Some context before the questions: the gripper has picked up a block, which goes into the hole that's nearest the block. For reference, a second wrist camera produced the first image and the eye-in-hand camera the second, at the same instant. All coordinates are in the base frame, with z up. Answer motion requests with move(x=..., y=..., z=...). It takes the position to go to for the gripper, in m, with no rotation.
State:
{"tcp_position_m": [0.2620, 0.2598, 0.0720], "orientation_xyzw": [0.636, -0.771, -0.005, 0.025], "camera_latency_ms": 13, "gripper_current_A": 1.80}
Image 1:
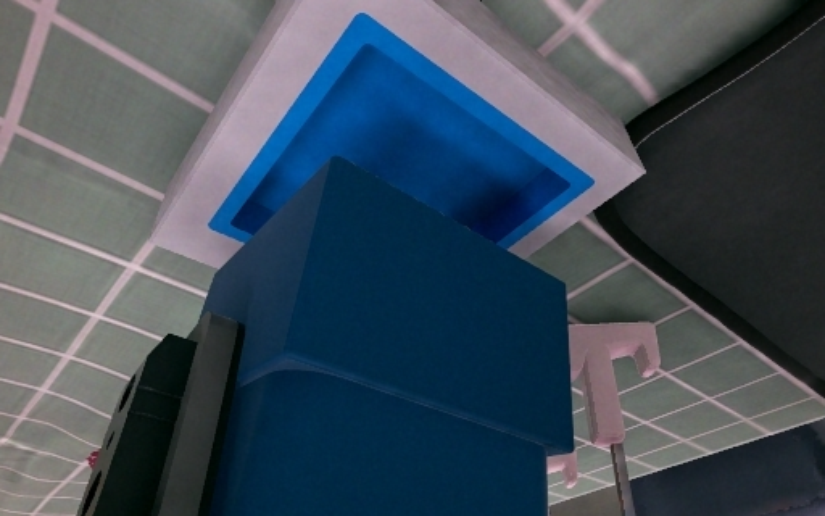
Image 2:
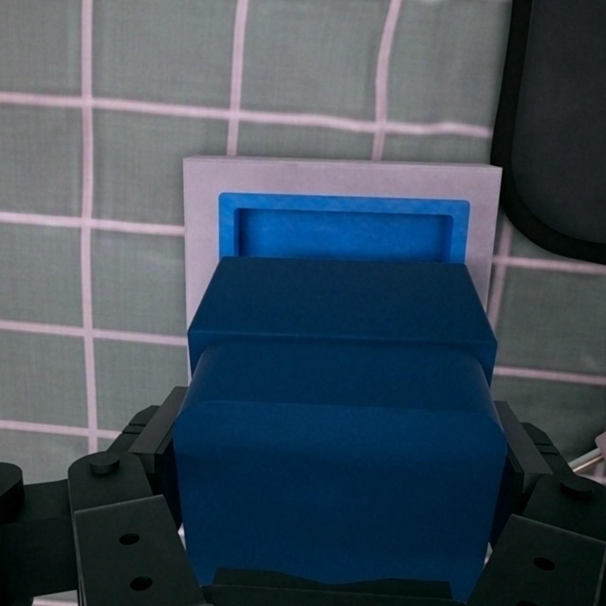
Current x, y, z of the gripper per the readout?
[0.2620, 0.2598, 0.0720]
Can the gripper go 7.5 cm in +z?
move(x=0.2620, y=0.2598, z=0.1470)
